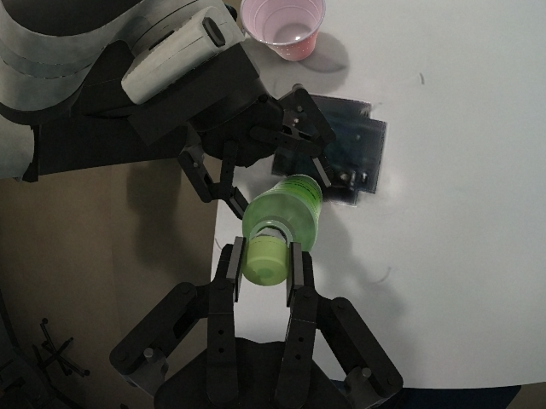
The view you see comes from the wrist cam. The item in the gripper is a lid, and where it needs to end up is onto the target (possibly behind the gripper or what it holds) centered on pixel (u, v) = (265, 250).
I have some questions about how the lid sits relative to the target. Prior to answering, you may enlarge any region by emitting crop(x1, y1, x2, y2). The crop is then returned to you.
crop(220, 200, 320, 300)
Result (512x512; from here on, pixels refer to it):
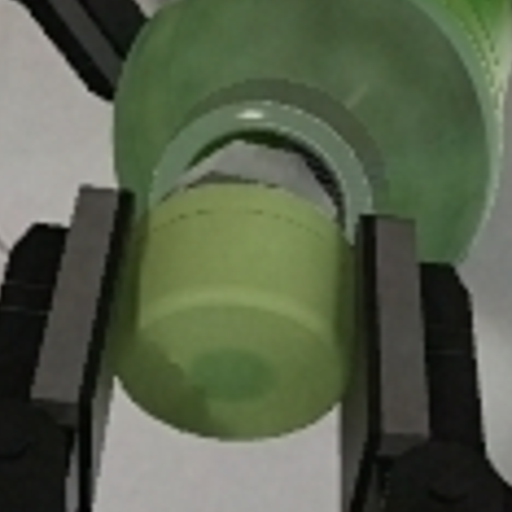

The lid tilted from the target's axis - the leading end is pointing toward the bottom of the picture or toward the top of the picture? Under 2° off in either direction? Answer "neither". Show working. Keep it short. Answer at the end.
Leading end at (239, 266)
10 mm back along its center line: (234, 325)
If it were straight, that would be at (221, 295)
The difference has a component of 32.6 px toward the bottom of the picture
At about 7.57 px/mm, that's 32.6 / 7.57 = 4.3 mm
Its tail end leans asin(4.3 / 10) = 25° that way, so its leading end points toward the top of the picture
Answer: up

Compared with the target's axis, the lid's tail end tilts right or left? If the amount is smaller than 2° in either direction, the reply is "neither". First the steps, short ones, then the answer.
Leading end at (239, 266)
10 mm back along its center line: (234, 325)
If it were straight, that would be at (221, 295)
The difference has a component of 11.3 px right
At about 8.08 px/mm, that's 11.3 / 8.08 = 1.4 mm
Its tail end leans asin(1.4 / 10) = 8° that way, so its leading end points left
Answer: right

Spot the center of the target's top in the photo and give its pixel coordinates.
(231, 255)

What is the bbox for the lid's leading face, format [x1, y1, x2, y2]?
[125, 182, 354, 340]

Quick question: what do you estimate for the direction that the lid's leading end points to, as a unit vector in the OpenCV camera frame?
[0.04, -0.60, 0.80]

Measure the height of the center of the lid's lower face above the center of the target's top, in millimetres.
8.3 mm

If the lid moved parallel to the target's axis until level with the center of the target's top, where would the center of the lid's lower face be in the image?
(252, 244)
